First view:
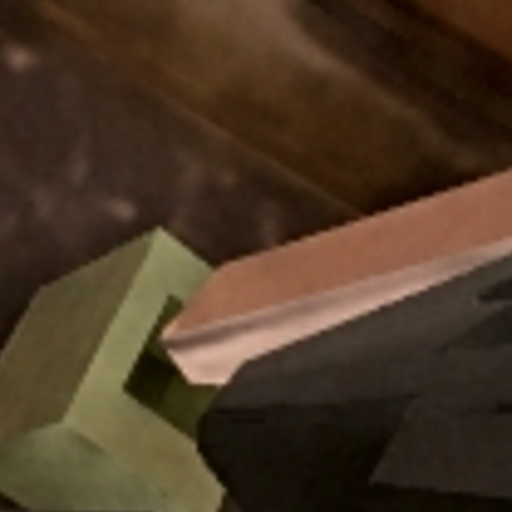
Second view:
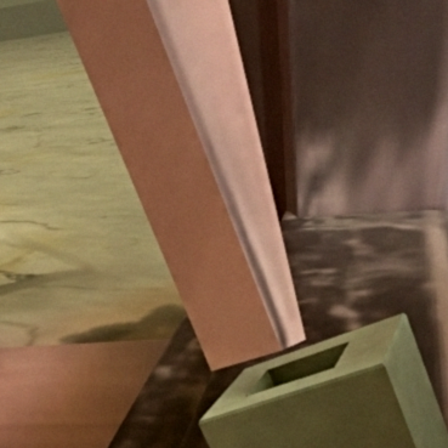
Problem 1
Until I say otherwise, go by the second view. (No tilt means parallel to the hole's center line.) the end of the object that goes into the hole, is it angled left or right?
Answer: left
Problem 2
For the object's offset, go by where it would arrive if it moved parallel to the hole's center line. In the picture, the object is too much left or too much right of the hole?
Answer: Too much left
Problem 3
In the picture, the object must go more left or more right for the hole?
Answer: More right
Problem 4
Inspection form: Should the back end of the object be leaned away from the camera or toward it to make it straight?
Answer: The back end should be leaned 9° toward the camera.
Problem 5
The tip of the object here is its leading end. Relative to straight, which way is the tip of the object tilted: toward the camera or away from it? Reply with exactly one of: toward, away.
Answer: toward
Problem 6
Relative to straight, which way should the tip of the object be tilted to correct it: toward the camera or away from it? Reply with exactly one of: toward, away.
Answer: away
